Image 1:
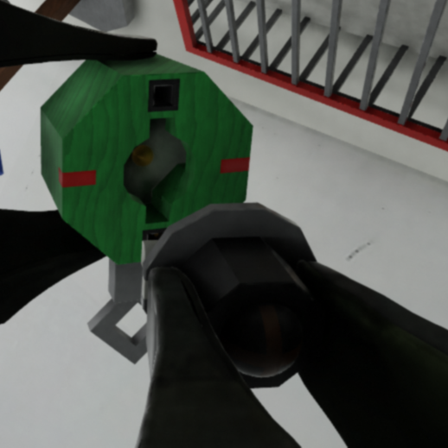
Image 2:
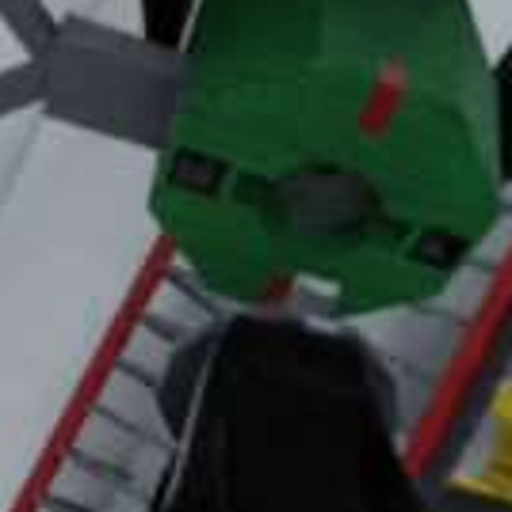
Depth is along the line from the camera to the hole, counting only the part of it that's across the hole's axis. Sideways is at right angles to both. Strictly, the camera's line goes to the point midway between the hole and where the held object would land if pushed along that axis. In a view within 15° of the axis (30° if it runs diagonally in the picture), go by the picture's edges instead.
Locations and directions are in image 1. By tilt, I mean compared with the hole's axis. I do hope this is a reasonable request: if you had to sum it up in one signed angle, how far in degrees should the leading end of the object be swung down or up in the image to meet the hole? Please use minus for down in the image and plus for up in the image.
-9°
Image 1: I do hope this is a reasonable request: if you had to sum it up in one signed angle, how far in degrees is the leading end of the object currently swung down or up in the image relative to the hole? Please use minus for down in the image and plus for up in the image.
+9°
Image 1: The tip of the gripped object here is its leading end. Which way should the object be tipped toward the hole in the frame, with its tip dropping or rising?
dropping
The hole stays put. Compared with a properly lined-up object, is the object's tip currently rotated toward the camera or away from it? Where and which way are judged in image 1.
The tip is rotated 4° away from the camera.
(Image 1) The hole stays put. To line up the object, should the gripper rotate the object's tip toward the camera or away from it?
Rotate the tip 4° toward the camera.
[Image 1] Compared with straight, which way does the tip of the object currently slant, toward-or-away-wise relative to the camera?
Away from the camera
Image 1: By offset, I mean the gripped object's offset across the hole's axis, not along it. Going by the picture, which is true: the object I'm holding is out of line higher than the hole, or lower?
lower
